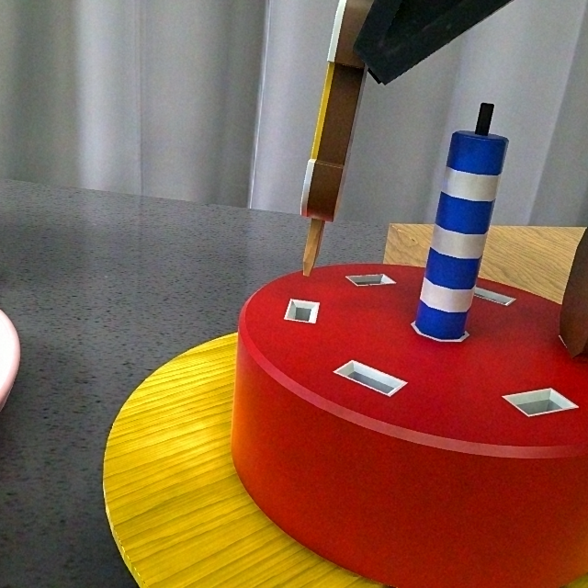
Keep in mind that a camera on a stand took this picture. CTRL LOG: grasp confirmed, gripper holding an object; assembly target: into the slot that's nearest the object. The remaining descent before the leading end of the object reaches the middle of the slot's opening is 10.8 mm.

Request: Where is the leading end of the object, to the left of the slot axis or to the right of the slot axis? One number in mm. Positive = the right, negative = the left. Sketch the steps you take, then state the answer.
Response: Leading end at [308, 272], slot at [302, 310]
Gap along the axis ≈ 10.8 mm
Pushed straight in, it lands at [303, 310]
Its miss has a component of 1.2 px to the right
Scale that way ≈ 3.79 px/mm
Offset = 1.2 / 3.79 = 0.3 mm
Answer: 0.3
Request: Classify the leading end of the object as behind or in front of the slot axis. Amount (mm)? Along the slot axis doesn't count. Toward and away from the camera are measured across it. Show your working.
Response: Leading end at [308, 272], slot at [302, 310]
Gap along the axis ≈ 10.8 mm
Pushed straight in, it lands at [303, 310]
Its miss has a component of 0.3 px away from the viewer
Scale that way ≈ 1.49 px/mm
Offset = 0.3 / 1.49 = 0.2 mm
Answer: Behind, 0.2 mm
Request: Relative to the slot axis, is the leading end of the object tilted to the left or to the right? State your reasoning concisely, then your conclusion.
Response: Leading end at [308, 272]
50 mm back along its center line: [348, 69]
If it were straight, that would be at [331, 66]
The difference has a component of 17.9 px to the right
At about 4.38 px/mm, that's 17.9 / 4.38 = 4.1 mm
Its back end leans asin(4.1 / 50) = 5° that way, so its leading end points to the left
Answer: Left
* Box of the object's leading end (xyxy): [302, 267, 313, 277]
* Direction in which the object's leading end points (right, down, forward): [-0.18, 0.91, 0.36]
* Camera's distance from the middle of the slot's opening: 16.5 cm
